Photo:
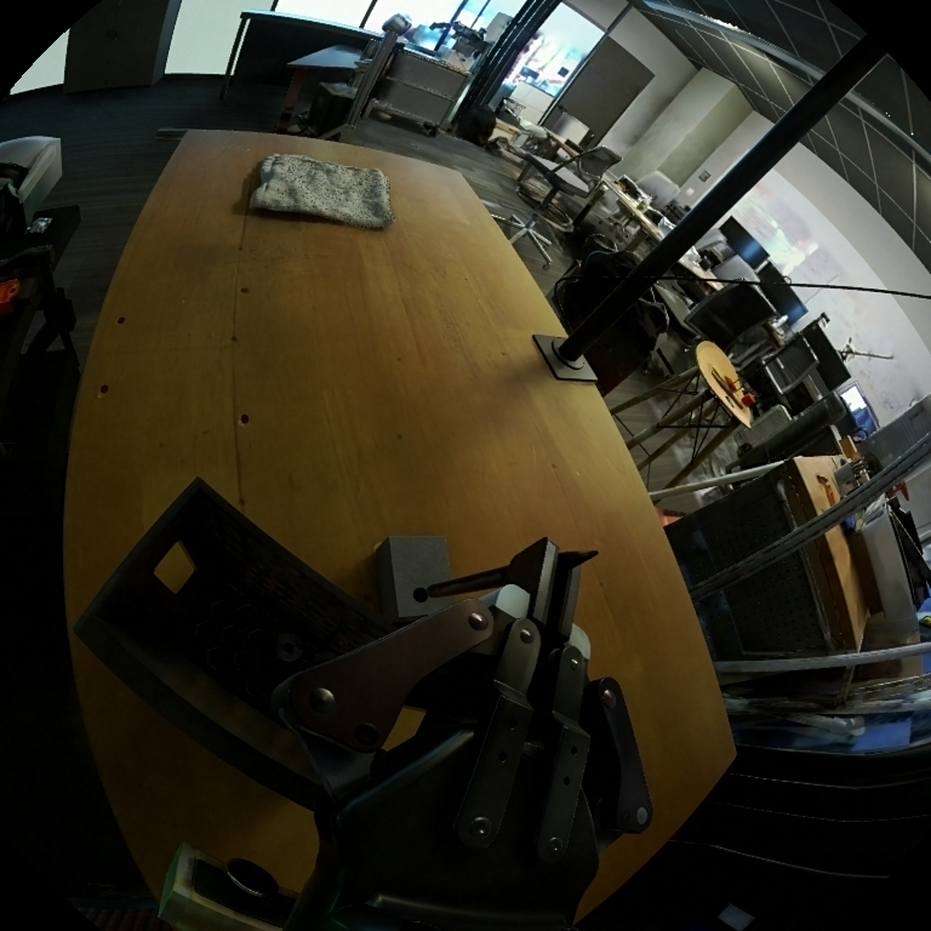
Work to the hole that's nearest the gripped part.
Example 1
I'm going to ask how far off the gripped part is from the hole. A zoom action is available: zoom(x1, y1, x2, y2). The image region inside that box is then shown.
zoom(380, 520, 510, 650)
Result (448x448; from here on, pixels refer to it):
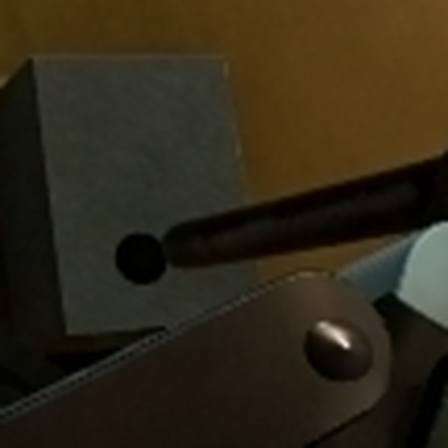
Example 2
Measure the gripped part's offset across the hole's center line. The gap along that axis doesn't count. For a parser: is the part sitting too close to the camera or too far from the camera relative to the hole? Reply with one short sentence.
It is too close to the camera.
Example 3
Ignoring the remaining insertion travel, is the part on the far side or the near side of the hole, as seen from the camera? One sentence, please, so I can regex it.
It is on the near side.
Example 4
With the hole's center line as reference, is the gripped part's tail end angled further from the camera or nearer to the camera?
Nearer
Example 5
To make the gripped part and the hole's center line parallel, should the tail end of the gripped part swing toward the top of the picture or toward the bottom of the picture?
Up
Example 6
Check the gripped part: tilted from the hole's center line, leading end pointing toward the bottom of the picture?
No
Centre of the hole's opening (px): (141, 258)
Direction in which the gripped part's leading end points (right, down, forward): [-0.48, 0.35, 0.81]
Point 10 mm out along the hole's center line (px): (160, 248)
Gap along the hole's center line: 27 mm
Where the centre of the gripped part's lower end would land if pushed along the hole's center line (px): (126, 274)
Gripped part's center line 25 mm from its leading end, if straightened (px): (241, 216)
